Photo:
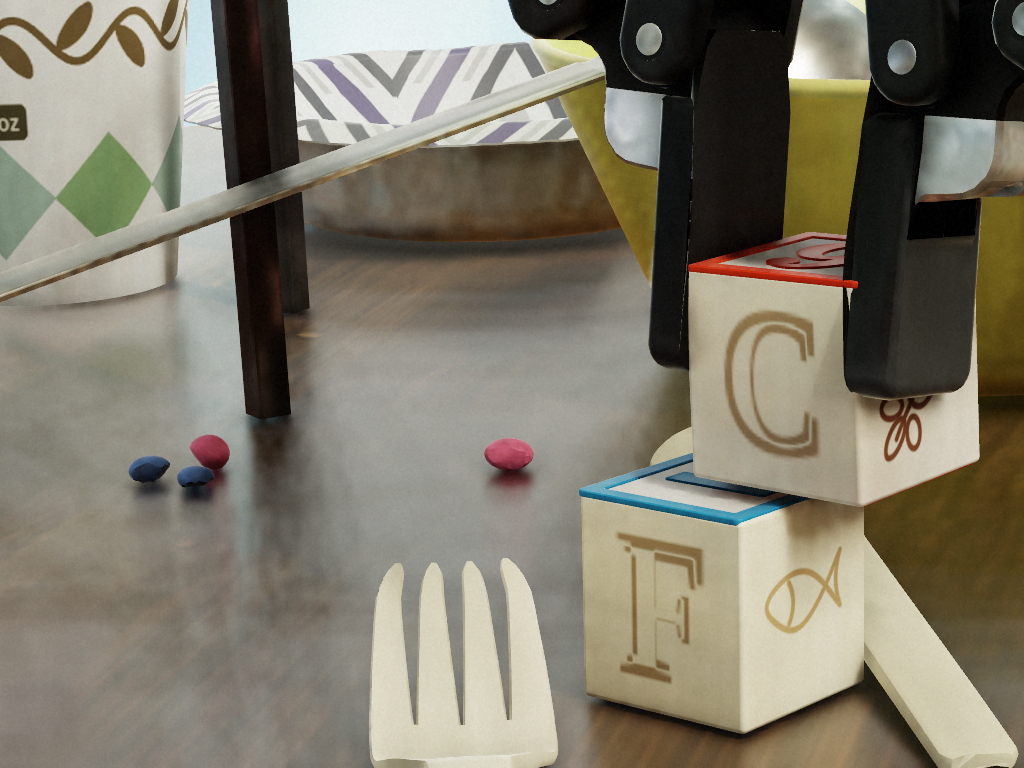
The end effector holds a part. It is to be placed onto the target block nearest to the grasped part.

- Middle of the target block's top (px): [720, 482]
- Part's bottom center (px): [837, 469]

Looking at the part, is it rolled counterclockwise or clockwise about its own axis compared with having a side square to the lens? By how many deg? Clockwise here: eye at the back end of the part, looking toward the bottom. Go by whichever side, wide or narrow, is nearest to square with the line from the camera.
35° clockwise

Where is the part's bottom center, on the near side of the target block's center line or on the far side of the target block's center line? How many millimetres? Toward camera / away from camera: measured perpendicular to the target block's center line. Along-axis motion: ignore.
1 mm to the near side
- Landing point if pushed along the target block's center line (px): [837, 482]
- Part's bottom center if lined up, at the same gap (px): [720, 470]
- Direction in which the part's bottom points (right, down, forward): [0.03, 0.97, 0.23]
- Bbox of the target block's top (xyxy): [575, 446, 865, 521]
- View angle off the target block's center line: 75°
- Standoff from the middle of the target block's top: 2 mm
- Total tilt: 0°
